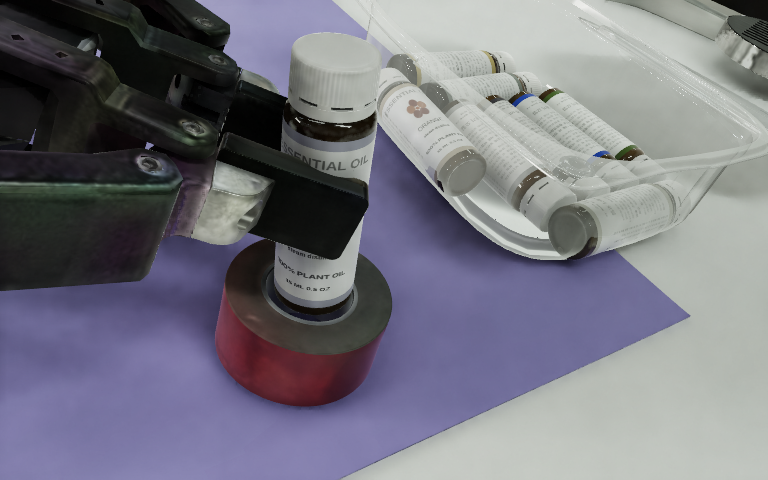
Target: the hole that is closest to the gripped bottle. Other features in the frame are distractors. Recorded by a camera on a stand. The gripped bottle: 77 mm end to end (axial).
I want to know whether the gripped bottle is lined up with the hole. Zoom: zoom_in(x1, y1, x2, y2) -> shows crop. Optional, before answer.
zoom_in(100, 0, 570, 470)
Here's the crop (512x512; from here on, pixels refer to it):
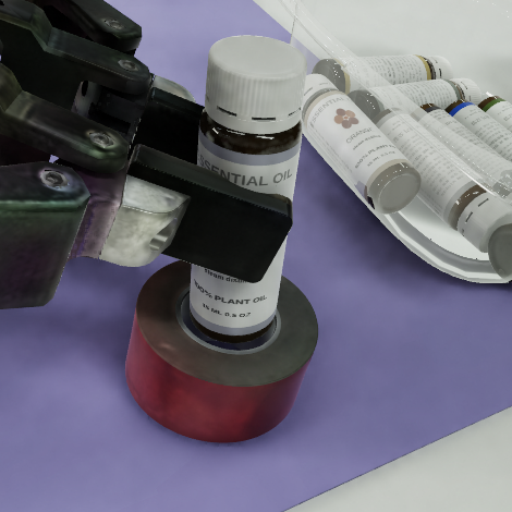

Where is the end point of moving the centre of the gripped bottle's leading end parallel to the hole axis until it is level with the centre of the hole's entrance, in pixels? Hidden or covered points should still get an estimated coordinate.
(230, 321)

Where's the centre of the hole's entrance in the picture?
(228, 314)

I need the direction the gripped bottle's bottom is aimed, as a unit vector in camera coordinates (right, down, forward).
[-0.14, 0.77, 0.62]

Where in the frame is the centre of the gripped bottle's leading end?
(232, 315)

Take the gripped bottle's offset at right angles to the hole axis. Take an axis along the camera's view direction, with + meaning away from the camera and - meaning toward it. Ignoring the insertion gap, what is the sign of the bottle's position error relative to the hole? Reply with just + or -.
-

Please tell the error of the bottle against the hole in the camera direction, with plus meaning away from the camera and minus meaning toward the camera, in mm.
-2 mm

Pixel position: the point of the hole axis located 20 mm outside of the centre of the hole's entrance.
(242, 261)

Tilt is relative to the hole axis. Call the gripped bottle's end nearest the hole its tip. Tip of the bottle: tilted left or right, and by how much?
Right by 6.7°

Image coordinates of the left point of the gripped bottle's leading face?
(190, 308)

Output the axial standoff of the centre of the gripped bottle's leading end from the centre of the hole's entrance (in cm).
0.2 cm

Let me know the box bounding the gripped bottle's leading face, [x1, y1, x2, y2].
[189, 287, 273, 345]

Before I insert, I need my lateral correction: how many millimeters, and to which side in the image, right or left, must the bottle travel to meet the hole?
1 mm, left

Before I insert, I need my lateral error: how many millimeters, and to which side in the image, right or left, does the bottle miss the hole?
1 mm, right
